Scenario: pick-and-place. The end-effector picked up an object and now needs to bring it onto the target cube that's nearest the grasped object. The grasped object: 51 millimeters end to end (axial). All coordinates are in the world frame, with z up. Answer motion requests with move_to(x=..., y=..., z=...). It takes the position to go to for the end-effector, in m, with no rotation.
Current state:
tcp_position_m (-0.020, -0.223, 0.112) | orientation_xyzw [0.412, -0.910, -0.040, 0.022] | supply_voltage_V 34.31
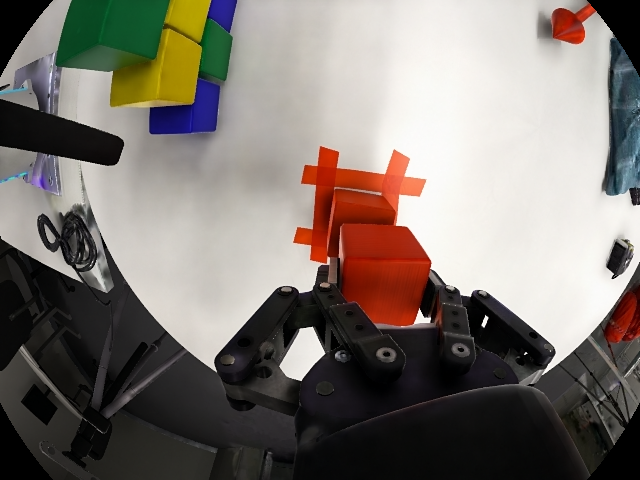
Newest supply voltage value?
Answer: 34.31 V
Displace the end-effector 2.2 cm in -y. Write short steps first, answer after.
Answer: Now at (-0.020, -0.223, 0.112)
Move by (0.000, -0.022, 0.000)
x: -0.020 + 0.000 = -0.020
y: -0.223 - 0.022 = -0.245
z: 0.112 + 0.000 = 0.112
Answer: move_to(x=-0.020, y=-0.245, z=0.112)
